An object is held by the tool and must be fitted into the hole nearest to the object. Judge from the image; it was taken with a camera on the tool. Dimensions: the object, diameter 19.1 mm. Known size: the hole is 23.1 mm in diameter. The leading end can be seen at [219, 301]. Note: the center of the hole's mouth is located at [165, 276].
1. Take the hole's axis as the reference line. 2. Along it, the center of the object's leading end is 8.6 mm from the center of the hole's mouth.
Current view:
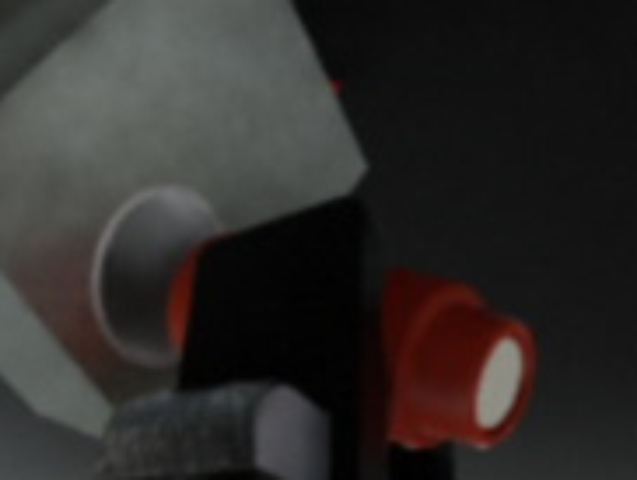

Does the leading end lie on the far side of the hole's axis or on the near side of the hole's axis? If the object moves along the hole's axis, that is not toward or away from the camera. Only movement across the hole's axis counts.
far side
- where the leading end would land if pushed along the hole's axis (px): [177, 293]
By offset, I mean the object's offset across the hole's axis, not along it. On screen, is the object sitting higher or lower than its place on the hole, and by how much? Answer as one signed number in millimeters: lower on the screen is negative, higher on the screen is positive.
-2 mm
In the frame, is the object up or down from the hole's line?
It's down from the line in the frame.
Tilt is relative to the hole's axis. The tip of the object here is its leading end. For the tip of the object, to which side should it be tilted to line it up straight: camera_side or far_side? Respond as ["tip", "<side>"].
["tip", "camera_side"]
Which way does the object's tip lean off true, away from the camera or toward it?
Away
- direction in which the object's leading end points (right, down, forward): [-0.71, -0.22, 0.67]
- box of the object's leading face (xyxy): [164, 232, 269, 370]
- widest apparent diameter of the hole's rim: 165 px
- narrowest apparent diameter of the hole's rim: 121 px
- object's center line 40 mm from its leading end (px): [473, 375]
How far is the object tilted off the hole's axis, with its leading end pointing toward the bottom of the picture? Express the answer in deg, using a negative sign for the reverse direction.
-3.7
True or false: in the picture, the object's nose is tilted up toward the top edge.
True
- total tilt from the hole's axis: 4.4°
